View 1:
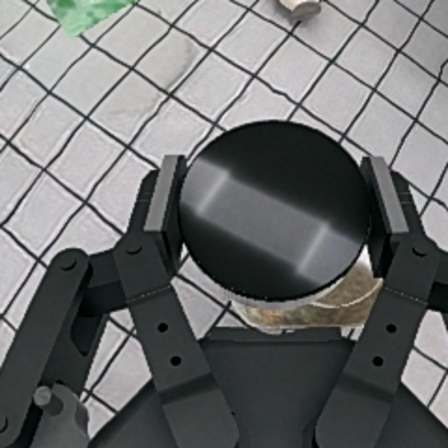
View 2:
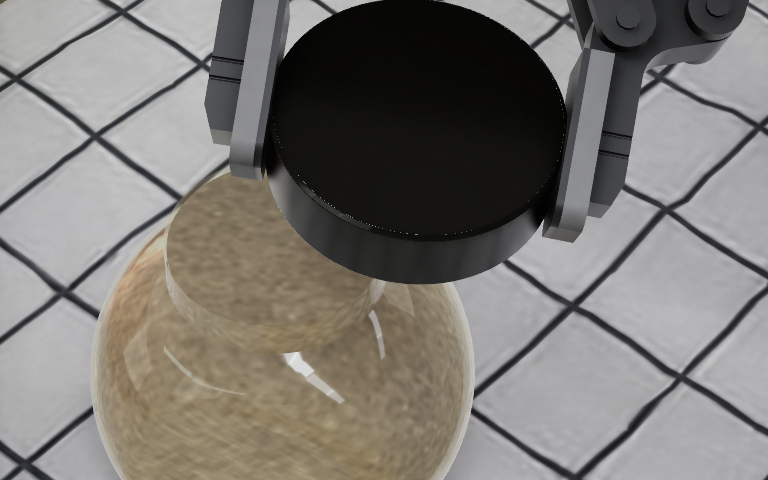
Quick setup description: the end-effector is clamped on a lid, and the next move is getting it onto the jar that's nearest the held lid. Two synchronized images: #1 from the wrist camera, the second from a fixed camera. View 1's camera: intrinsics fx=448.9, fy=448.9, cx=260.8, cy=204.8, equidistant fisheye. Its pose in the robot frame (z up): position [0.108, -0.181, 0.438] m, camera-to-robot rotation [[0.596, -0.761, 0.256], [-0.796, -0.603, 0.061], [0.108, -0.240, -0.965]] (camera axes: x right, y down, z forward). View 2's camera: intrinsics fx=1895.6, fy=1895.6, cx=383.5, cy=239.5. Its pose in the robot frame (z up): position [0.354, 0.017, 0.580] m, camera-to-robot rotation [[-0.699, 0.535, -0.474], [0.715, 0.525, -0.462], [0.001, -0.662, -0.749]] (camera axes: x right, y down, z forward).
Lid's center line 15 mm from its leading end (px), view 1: (274, 205)
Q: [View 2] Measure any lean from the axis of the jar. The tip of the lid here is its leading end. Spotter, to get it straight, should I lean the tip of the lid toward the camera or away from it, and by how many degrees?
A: Toward the camera, 9°
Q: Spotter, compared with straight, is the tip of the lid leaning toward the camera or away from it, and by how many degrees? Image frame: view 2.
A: Away from the camera, 9°
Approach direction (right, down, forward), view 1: [-0.11, 0.24, 0.96]
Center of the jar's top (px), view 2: (275, 238)
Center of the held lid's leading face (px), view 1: (273, 221)
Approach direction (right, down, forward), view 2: [0.00, 0.66, 0.75]
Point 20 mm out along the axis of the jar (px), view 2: (271, 179)
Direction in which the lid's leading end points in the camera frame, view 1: [0.00, 0.37, 0.93]
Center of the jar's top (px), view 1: (335, 246)
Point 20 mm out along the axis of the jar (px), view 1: (349, 238)
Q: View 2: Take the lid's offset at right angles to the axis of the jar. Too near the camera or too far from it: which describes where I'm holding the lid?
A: Too near the camera.
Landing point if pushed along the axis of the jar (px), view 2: (409, 263)
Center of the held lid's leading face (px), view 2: (410, 161)
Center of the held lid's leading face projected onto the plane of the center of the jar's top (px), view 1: (263, 237)
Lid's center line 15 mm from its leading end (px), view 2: (418, 119)
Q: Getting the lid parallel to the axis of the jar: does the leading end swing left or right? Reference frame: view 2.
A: Right
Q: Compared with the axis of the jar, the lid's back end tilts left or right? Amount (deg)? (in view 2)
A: Right, 5°
